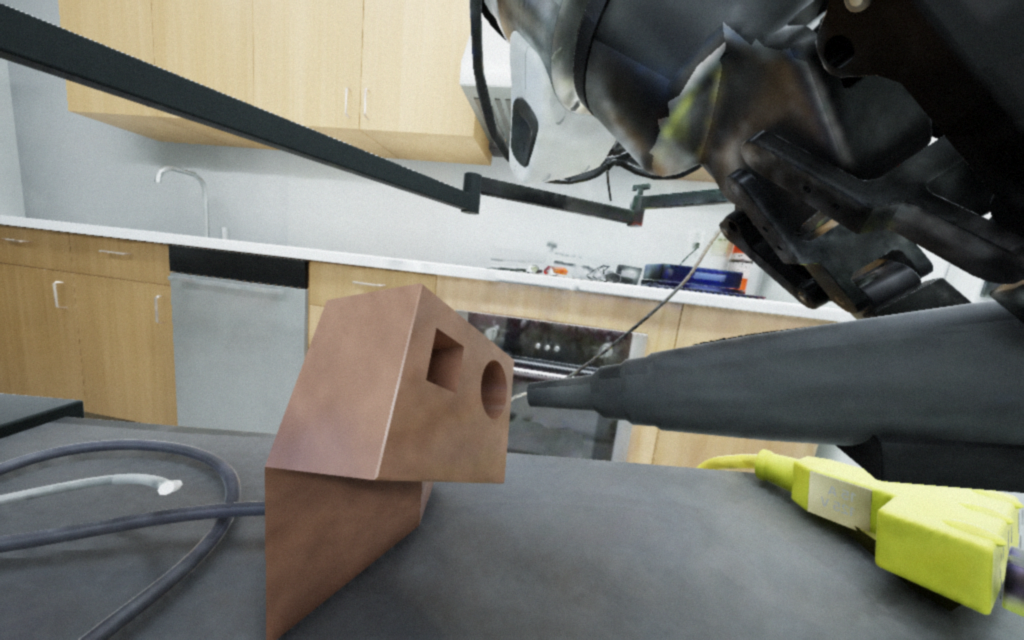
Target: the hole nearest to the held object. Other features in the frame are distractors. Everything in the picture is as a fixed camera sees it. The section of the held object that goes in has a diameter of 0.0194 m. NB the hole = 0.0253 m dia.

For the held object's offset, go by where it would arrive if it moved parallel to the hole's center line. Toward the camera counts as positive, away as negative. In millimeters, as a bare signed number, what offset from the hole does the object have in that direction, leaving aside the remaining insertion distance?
-2
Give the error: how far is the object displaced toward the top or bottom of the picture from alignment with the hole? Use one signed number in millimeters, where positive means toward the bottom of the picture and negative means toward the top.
+3 mm
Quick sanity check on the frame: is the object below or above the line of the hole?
Below
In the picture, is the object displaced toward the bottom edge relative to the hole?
Yes
